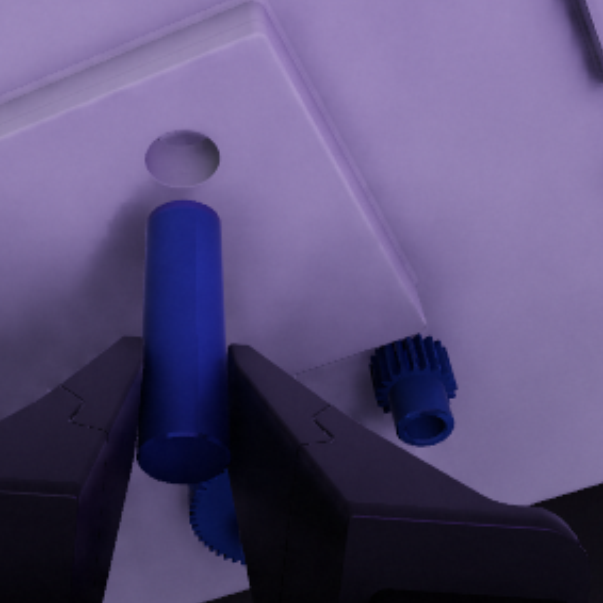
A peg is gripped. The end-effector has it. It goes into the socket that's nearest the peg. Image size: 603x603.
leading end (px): [183, 223]
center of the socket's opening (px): [182, 159]
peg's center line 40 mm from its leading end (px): [183, 407]
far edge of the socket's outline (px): [183, 187]
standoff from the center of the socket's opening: 16.1 mm
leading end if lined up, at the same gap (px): [184, 213]
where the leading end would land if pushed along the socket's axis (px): [181, 169]
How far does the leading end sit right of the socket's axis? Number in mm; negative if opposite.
-0.2
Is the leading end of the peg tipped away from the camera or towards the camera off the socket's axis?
towards
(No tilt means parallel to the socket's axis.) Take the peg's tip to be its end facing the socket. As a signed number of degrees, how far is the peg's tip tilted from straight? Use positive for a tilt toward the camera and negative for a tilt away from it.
+4°
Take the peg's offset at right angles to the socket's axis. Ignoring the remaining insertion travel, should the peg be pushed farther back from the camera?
No.
